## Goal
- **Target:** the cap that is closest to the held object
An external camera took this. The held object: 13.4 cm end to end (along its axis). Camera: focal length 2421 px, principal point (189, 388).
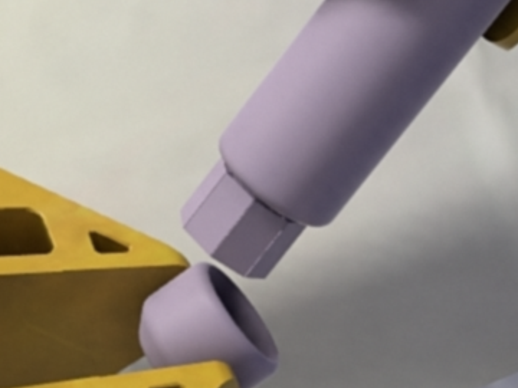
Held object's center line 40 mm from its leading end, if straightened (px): (433, 93)
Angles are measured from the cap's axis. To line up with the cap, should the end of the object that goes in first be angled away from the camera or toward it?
toward
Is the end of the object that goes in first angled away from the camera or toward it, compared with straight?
away
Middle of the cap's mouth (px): (242, 313)
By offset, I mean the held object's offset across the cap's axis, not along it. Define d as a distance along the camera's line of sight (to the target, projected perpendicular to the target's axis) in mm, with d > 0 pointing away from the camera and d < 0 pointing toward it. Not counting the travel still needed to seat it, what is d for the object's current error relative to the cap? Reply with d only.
-6.9
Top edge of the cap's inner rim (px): (209, 265)
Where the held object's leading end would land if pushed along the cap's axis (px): (196, 263)
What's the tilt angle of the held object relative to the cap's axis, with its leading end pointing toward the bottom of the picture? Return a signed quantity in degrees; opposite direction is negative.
15
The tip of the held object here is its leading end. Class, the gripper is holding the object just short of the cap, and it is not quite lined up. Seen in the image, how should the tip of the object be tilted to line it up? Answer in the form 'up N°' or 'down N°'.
up 15°
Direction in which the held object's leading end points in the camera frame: [-0.58, 0.73, 0.36]
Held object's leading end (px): (222, 244)
